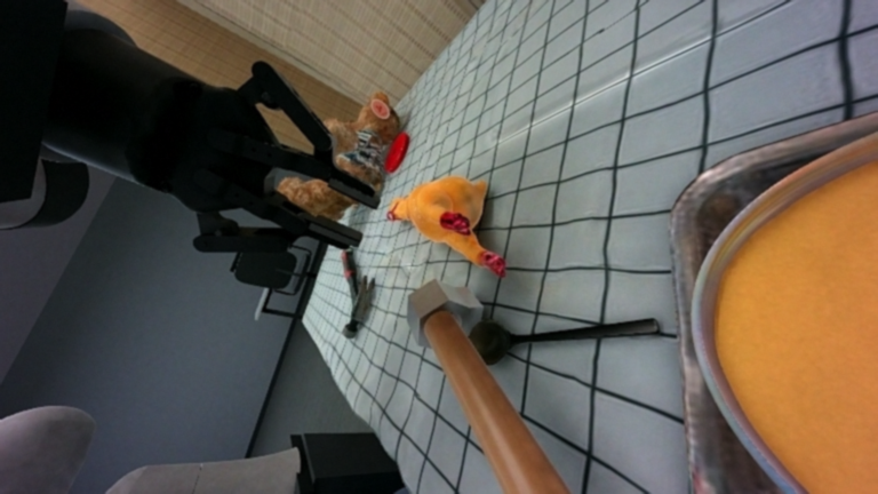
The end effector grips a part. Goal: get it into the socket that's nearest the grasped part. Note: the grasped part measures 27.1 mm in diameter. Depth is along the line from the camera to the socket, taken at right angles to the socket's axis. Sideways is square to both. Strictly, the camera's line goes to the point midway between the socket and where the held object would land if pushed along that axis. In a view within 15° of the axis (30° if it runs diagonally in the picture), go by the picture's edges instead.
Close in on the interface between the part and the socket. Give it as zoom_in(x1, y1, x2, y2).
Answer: zoom_in(340, 220, 540, 420)
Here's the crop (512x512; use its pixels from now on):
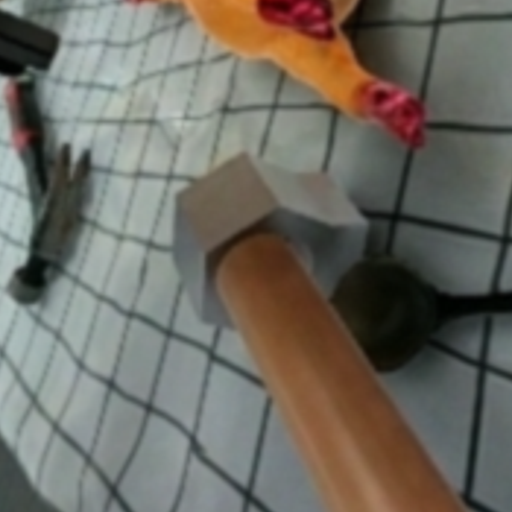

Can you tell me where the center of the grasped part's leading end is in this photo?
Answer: (254,267)

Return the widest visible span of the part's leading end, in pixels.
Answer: 85

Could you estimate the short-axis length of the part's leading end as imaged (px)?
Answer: 60

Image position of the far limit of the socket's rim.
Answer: (287,302)

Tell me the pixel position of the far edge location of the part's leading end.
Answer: (269,292)

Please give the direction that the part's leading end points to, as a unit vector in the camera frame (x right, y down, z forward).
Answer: [-0.37, -0.41, 0.83]

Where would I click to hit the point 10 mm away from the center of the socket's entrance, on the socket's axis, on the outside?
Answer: (283,295)

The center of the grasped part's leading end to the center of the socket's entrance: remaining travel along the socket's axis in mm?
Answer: 4.3 mm

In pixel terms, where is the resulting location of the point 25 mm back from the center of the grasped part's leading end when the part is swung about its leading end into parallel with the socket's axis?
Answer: (285,322)

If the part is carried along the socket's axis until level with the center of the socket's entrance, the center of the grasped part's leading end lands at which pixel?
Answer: (249,259)

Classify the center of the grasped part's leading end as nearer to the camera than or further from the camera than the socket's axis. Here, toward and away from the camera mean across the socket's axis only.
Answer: Nearer

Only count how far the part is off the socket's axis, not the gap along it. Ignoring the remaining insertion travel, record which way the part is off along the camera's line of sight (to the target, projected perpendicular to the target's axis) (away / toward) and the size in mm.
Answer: Toward, 11.6 mm

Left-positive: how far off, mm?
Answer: 3.6 mm

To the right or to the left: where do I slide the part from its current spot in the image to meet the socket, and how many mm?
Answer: To the right, 3.6 mm

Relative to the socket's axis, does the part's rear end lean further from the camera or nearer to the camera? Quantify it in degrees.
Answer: 1 deg further
